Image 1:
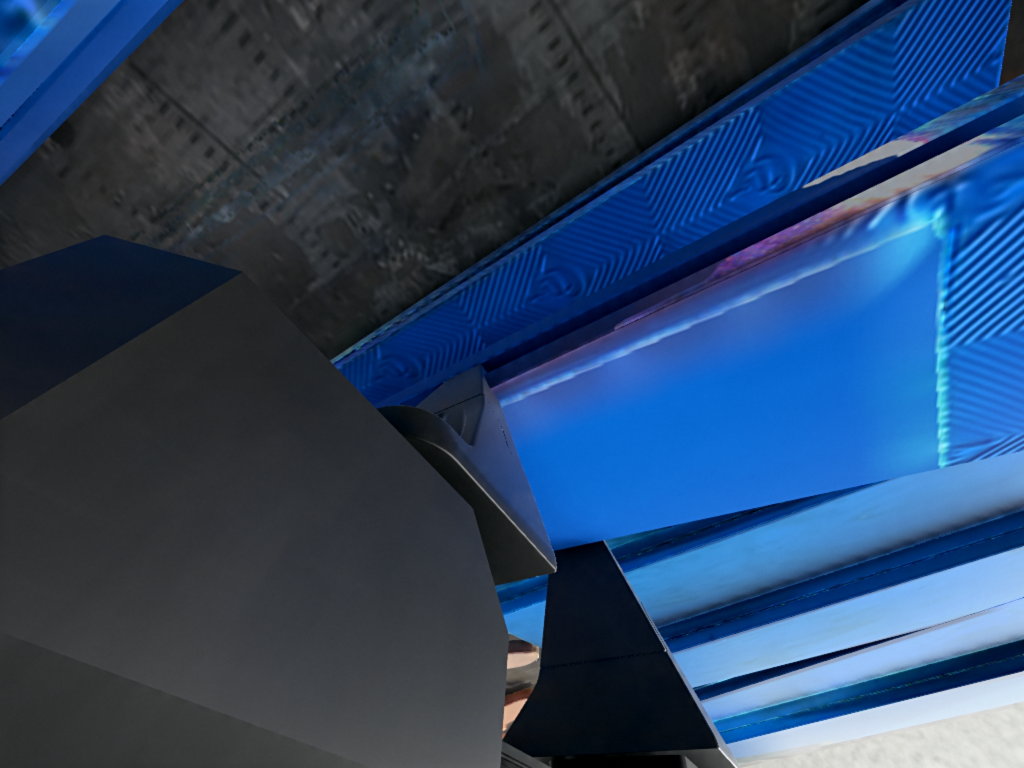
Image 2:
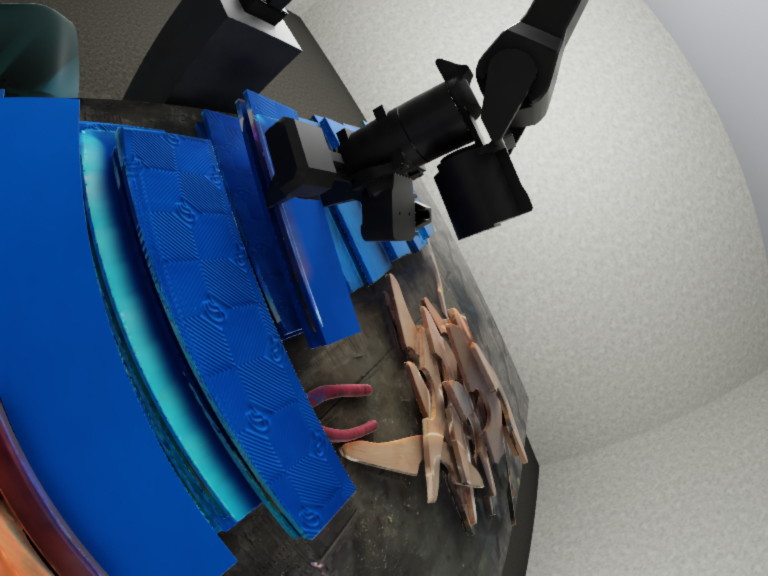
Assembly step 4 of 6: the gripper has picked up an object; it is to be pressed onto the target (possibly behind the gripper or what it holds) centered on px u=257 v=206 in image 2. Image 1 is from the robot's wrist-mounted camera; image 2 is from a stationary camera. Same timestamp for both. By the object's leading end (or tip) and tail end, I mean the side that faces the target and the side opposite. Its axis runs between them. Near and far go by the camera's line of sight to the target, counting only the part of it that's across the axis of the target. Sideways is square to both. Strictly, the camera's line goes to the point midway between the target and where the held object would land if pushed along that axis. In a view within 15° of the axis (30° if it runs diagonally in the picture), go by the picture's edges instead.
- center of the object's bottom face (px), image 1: [493, 431]
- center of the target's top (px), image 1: [541, 342]
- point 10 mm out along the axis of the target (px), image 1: [544, 356]
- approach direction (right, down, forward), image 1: [-0.05, -0.56, 0.82]
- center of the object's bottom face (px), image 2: [284, 214]
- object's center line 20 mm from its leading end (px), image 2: [297, 206]
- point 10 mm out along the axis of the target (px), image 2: [262, 201]
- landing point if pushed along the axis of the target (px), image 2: [270, 226]
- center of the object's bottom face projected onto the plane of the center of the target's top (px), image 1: [492, 390]

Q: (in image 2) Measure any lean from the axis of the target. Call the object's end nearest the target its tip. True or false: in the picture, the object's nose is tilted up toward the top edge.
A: True

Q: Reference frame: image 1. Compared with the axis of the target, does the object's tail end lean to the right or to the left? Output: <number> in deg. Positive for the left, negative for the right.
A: 6.8
